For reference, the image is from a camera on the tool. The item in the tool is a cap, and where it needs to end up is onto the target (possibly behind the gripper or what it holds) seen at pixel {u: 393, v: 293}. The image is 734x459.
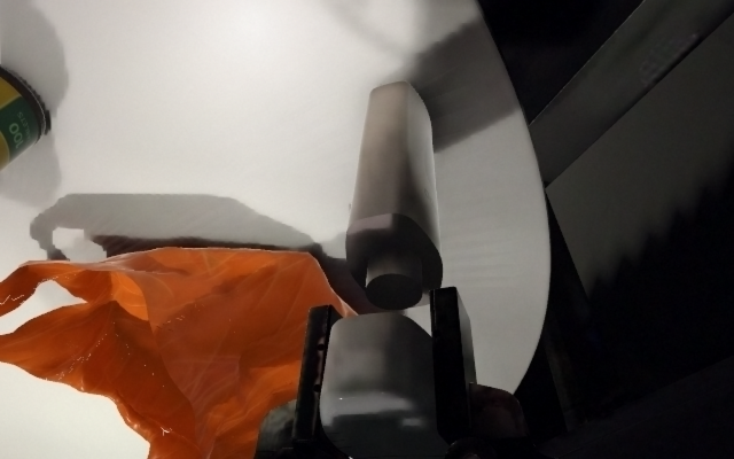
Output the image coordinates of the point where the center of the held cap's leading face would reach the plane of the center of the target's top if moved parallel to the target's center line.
[393, 296]
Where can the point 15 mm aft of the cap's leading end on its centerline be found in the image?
[387, 415]
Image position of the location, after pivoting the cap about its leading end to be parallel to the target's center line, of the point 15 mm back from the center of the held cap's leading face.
[387, 414]
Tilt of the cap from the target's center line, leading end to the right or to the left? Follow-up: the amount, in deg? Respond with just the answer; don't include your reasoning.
0°
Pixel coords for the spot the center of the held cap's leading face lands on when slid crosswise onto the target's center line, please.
[390, 359]
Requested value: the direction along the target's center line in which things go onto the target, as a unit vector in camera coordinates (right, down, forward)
[0.08, -0.67, 0.74]
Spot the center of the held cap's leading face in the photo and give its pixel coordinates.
[390, 362]
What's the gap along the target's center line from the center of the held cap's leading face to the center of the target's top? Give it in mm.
23.3 mm
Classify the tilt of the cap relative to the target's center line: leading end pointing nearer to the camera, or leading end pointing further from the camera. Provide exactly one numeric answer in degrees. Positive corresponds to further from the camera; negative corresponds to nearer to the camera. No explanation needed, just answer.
-1
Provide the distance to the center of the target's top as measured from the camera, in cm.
14.2 cm
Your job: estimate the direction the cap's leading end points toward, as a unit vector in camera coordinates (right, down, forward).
[0.09, -0.68, 0.73]
